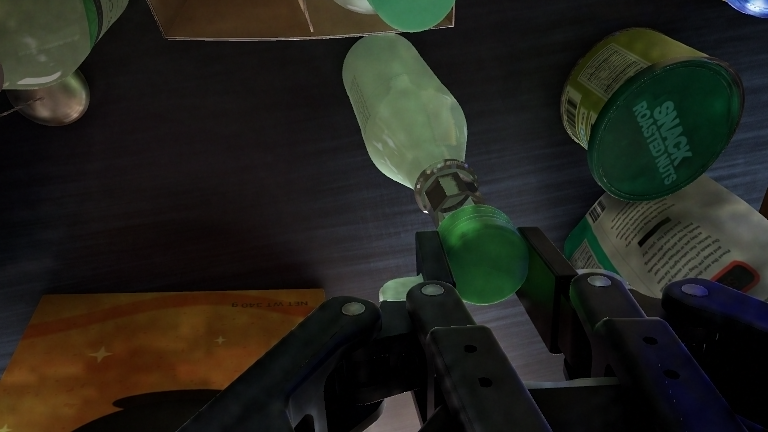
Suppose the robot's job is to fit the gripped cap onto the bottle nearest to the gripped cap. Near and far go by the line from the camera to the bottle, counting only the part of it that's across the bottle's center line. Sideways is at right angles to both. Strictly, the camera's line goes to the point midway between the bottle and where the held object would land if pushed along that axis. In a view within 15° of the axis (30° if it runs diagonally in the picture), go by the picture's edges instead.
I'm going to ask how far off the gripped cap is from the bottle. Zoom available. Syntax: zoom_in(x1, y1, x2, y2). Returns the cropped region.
zoom_in(330, 60, 580, 310)
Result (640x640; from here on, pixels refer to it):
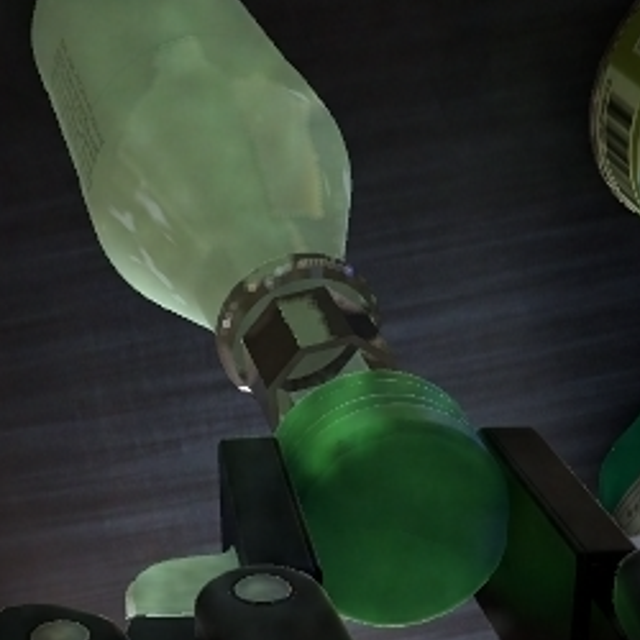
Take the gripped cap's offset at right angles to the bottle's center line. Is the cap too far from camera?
No
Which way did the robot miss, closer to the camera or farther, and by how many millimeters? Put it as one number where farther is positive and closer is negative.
-12.4 mm
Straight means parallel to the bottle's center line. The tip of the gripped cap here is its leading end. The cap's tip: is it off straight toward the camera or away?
Away, by 15°.
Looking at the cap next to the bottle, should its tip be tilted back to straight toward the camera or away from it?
Its tip should be tilted back toward the camera.
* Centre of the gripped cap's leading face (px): (367, 465)
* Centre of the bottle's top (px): (333, 395)
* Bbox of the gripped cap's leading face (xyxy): [263, 366, 470, 558]
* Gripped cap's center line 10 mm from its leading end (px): (385, 499)
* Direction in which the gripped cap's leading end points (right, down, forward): [-0.06, -0.35, 0.93]
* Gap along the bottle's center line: 30.8 mm
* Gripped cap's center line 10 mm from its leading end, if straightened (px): (394, 515)
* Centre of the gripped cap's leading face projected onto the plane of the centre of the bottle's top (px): (296, 336)
